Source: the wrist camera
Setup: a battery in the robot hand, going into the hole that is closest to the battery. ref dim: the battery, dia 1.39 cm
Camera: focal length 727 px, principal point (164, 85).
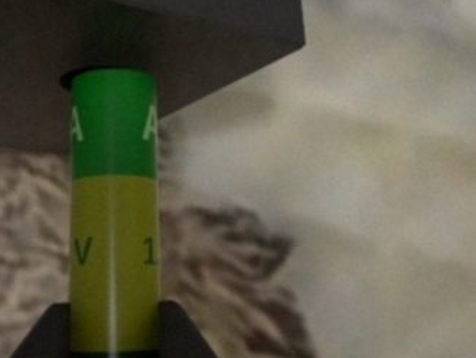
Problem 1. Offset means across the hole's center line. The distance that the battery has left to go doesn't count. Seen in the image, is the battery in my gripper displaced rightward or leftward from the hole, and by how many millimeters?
Rightward, 2 mm

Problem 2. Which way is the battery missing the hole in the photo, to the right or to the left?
It's missing it to the right.

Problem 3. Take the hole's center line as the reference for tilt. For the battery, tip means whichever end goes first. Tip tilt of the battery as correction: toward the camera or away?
As correction, the tip should be tilted 2° away from the camera.

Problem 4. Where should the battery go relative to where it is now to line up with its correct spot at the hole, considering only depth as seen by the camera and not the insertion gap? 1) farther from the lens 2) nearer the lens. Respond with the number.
1

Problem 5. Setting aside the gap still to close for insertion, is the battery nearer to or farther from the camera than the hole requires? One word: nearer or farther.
nearer
